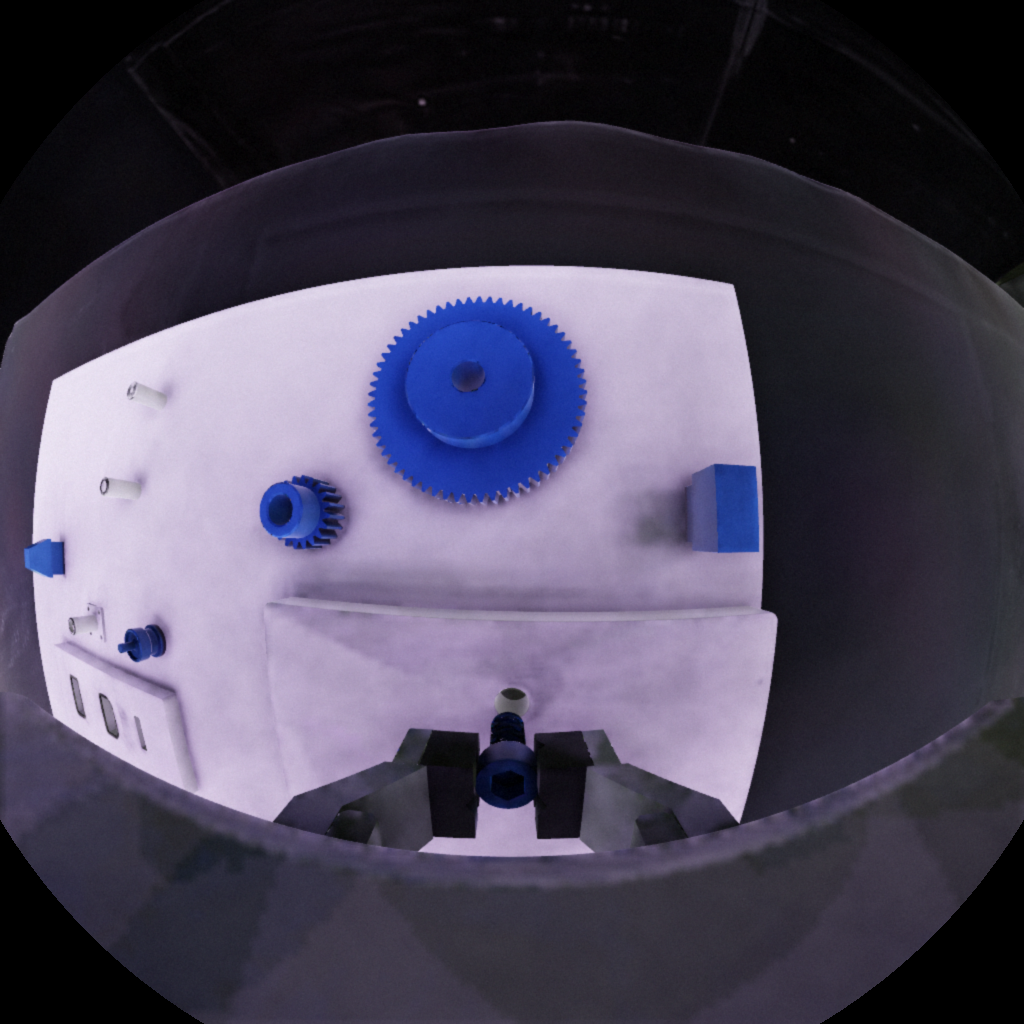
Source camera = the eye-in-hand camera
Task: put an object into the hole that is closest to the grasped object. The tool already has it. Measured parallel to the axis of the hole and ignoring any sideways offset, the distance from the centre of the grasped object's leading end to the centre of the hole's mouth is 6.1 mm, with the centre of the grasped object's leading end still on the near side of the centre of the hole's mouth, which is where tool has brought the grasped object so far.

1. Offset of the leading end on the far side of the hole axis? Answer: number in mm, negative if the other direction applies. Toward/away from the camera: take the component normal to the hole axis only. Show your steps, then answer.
Leading end at (507, 725), hole at (511, 703)
Gap along the axis ≈ 6.1 mm
Pushed straight in, it lands at (508, 715)
Its miss has a component of 11.9 px further from the camera
Scale that way ≈ 3.34 px/mm
Offset = 11.9 / 3.34 = 3.6 mm
Answer: 3.6
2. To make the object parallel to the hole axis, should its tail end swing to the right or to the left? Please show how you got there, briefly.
Leading end at (507, 725)
20 mm back along its center line: (507, 766)
If it were straight, that would be at (501, 764)
The difference has a component of 5.4 px to the right
At about 4.85 px/mm, that's 5.4 / 4.85 = 1.1 mm
Its tail end leans asin(1.1 / 20) = 3° that way, so its leading end points to the left
Answer: Left
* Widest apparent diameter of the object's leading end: 33 px
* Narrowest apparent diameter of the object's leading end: 28 px
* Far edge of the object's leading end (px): (505, 738)
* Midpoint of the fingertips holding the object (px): (506, 756)
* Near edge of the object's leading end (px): (509, 710)
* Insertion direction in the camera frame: [0.05, 0.07, 1.00]
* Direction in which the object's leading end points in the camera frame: [0.00, 0.05, 1.00]
